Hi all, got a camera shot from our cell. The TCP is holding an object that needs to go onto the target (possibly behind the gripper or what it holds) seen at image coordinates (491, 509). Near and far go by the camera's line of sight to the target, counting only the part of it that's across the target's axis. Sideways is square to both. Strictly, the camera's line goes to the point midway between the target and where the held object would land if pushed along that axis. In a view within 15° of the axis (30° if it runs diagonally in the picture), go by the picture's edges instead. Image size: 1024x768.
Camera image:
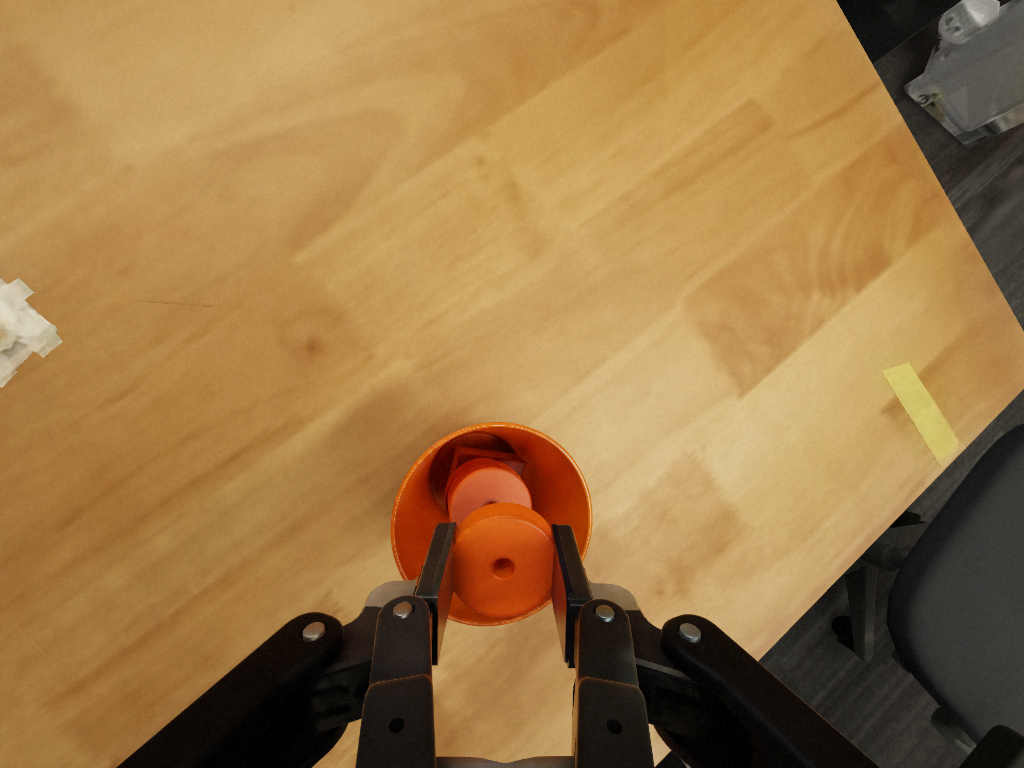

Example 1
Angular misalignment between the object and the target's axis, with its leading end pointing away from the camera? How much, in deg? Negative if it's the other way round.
-6
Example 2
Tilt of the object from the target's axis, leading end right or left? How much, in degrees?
right, 13°
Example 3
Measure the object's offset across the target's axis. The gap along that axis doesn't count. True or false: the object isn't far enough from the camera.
False
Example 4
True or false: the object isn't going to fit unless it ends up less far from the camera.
True
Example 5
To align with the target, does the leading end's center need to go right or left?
right
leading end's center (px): [503, 550]
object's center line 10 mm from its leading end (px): [503, 568]
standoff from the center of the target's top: 34 mm
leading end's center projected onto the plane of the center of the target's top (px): [490, 518]
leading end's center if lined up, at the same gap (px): [505, 540]
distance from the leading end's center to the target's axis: 4 mm
